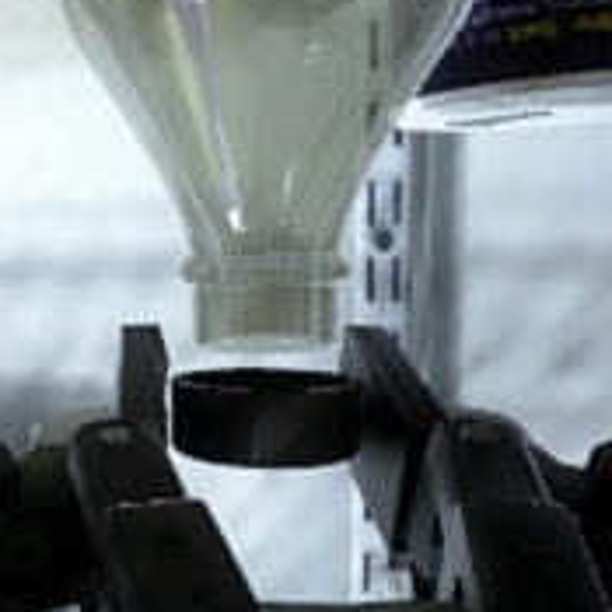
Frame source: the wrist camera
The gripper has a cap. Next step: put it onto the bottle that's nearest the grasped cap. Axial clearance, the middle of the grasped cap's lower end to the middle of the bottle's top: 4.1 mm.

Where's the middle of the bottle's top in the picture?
(264, 346)
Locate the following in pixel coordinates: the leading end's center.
(265, 378)
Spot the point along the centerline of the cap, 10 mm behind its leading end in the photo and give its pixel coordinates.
(264, 440)
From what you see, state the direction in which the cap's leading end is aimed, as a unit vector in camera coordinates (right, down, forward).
[0.00, -0.99, -0.12]
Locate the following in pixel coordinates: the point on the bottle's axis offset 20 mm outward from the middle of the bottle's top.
(264, 464)
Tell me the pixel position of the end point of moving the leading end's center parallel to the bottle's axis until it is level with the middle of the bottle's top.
(265, 352)
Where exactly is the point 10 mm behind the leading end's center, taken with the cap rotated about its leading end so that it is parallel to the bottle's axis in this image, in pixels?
(265, 440)
